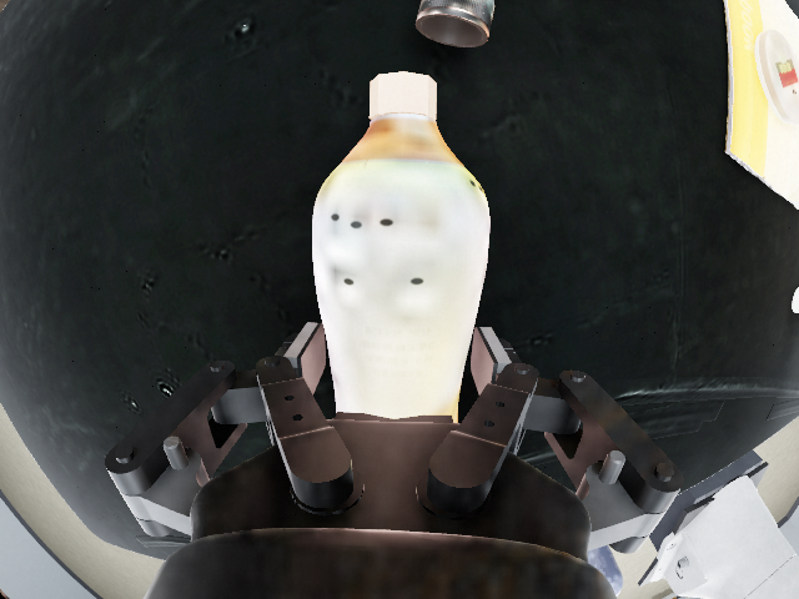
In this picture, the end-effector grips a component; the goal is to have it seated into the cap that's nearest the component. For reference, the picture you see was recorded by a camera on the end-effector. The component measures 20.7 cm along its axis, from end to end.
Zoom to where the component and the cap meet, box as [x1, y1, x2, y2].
[250, 0, 600, 350]
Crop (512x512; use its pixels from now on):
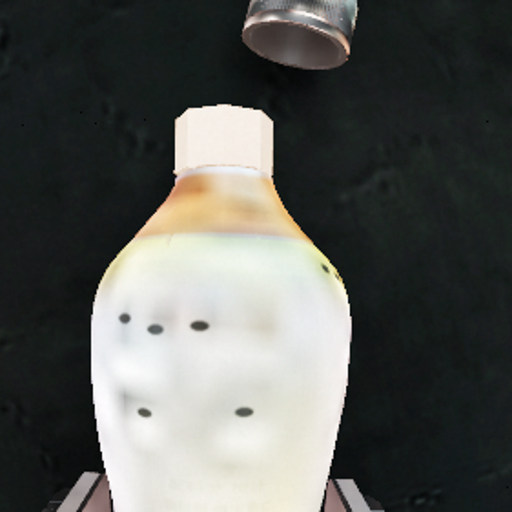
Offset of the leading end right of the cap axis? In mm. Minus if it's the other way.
-14.0
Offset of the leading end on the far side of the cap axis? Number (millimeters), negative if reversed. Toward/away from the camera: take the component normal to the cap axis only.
-8.4
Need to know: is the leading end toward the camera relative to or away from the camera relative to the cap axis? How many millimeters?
Toward, 8.4 mm
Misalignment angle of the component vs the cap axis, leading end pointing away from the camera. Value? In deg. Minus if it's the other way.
1
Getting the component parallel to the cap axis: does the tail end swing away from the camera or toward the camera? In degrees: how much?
Away, 1°
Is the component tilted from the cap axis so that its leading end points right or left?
Left
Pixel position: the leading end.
(224, 119)
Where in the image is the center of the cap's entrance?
(294, 46)
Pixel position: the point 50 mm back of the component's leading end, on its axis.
(220, 304)
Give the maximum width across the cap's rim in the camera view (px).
92 px
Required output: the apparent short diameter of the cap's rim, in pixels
37 px
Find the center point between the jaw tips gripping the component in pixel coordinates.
(217, 506)
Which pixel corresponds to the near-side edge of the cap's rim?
(301, 27)
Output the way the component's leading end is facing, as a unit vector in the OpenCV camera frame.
[0.02, -0.95, -0.31]
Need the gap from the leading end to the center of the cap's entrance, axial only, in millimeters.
30.9 mm
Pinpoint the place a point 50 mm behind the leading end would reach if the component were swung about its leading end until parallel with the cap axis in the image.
(184, 299)
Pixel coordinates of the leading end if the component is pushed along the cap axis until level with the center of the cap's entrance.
(248, 23)
